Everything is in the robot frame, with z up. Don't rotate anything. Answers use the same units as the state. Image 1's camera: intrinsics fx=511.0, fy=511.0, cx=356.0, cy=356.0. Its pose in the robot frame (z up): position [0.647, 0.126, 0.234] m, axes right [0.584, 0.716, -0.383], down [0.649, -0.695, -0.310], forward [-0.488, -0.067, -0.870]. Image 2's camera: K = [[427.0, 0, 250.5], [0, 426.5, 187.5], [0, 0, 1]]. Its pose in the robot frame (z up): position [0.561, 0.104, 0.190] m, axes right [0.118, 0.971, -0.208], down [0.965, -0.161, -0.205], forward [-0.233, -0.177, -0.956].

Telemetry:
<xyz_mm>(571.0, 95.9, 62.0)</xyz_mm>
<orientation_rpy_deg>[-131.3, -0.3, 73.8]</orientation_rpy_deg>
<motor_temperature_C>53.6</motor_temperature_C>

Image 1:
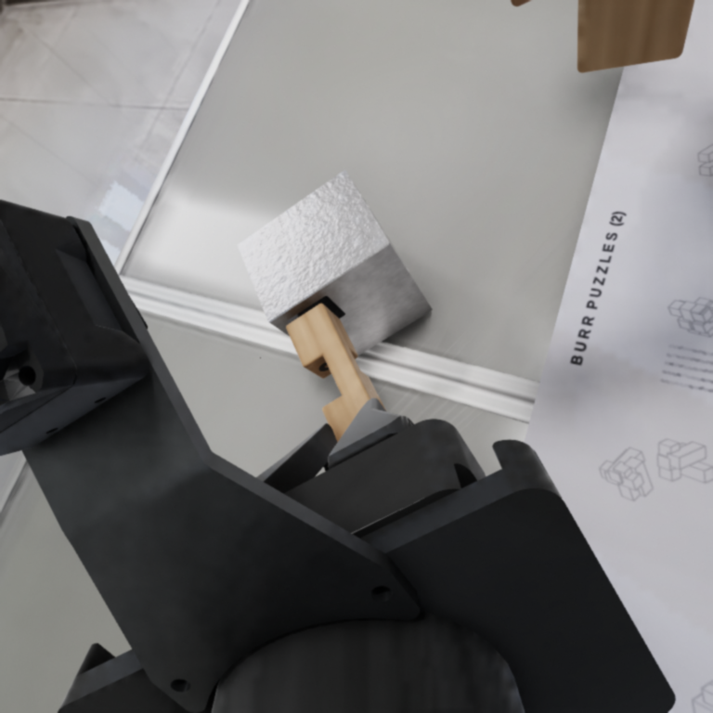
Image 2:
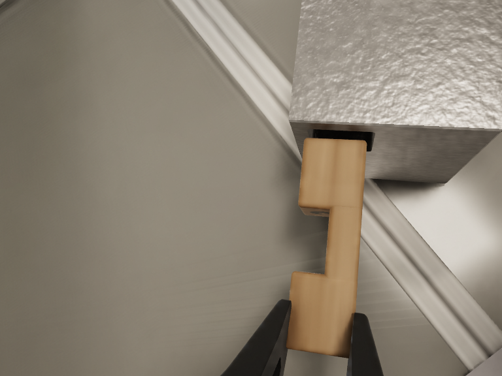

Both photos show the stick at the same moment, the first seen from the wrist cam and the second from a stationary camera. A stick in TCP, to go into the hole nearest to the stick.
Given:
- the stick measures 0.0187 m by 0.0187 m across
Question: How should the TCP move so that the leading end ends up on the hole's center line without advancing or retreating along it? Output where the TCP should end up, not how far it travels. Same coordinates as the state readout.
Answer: (571.3, 97.2, 57.5)
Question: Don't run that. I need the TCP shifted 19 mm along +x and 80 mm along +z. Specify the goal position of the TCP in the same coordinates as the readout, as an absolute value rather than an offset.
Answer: (590.0, 95.9, 142.0)
